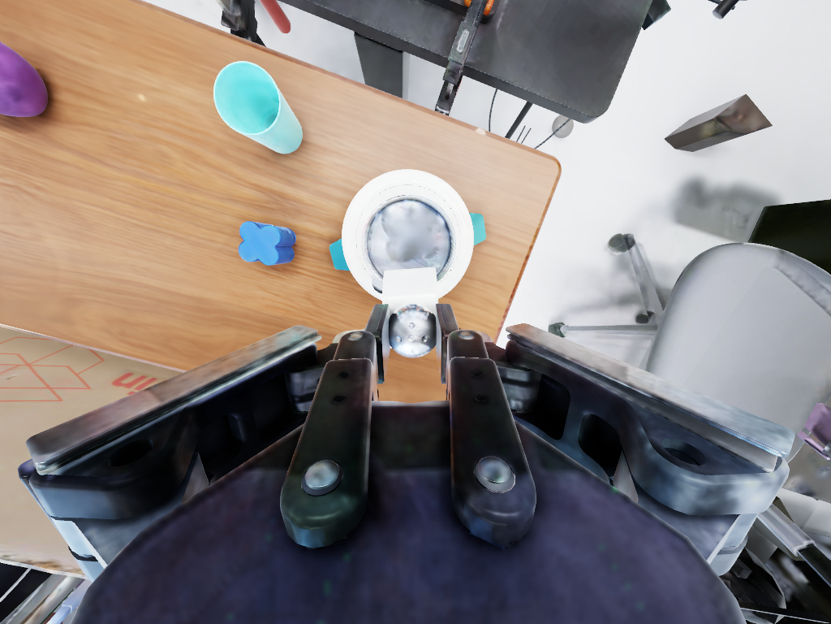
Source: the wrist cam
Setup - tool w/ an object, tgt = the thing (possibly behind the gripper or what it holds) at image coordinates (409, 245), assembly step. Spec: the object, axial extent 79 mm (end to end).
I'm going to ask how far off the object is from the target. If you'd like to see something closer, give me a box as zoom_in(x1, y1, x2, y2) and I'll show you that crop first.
zoom_in(280, 150, 570, 440)
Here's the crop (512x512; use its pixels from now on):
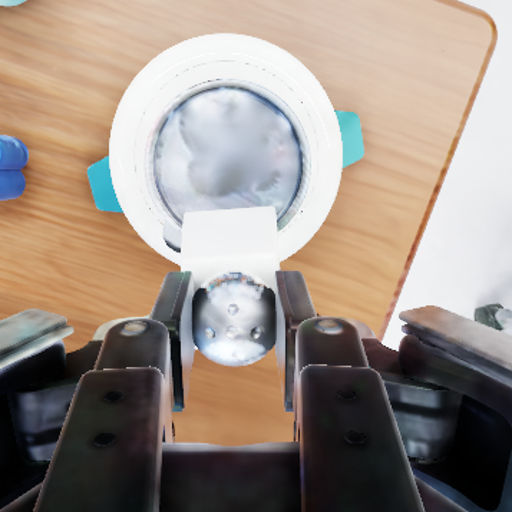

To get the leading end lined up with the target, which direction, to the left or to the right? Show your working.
Leading end at (232, 252), target at (228, 167)
Gap along the axis ≈ 2.8 mm
Pushed straight in, it lands at (232, 251)
Its miss has a component of 3.5 px to the right
Scale that way ≈ 2.54 px/mm
Offset = 3.5 / 2.54 = 1.4 mm
Final answer: Left

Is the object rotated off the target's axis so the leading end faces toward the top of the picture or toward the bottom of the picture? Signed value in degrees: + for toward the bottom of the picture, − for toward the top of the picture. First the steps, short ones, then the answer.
Leading end at (232, 252)
50 mm back along its center line: (234, 297)
If it were straight, that would be at (237, 278)
The difference has a component of 18.8 px toward the bottom of the picture
At about 3.23 px/mm, that's 18.8 / 3.23 = 5.8 mm
Its tail end leans asin(5.8 / 50) = 7° that way, so its leading end points toward the top of the picture
Final answer: -7

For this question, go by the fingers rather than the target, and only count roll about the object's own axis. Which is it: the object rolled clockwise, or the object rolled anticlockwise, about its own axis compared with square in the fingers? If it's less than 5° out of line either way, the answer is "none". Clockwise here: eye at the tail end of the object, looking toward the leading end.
none

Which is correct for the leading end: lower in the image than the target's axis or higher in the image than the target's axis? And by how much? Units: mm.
Lower, 32.8 mm

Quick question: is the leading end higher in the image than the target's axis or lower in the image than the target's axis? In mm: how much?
Lower, 32.8 mm
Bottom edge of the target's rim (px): (228, 241)
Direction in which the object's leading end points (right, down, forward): [-0.02, -0.33, 0.94]
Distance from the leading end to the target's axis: 32.8 mm
